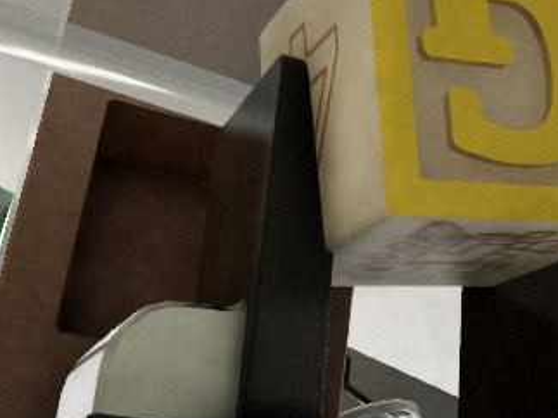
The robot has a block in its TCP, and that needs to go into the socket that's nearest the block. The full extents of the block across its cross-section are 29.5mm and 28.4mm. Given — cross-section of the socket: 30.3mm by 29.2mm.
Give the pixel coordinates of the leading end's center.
(380, 162)
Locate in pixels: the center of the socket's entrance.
(201, 235)
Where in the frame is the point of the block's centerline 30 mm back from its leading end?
(515, 67)
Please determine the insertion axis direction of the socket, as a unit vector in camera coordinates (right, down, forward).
[-0.42, 0.36, 0.83]
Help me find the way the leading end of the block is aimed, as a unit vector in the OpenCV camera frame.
[-0.44, 0.29, 0.85]
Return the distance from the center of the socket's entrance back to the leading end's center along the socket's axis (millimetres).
20 mm
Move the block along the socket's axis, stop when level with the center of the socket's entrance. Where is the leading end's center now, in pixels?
(319, 217)
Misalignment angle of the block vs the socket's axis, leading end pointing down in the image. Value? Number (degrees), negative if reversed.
-4.0
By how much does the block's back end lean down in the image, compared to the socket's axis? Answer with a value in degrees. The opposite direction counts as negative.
4.0
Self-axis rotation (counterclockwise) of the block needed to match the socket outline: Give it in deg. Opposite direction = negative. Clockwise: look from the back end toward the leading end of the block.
-12.4
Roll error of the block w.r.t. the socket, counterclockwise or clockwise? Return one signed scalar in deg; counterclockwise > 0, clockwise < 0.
12.4
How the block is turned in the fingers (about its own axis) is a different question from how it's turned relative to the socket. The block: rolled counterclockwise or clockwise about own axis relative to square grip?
counterclockwise
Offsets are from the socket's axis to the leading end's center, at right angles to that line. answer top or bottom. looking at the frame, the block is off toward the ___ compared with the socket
top
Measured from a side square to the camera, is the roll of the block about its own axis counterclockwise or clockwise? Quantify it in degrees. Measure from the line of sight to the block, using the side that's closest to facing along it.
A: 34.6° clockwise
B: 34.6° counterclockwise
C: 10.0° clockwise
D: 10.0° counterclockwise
A
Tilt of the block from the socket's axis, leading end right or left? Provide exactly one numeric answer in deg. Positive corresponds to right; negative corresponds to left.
-1.2
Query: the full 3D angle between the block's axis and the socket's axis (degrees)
4.2°
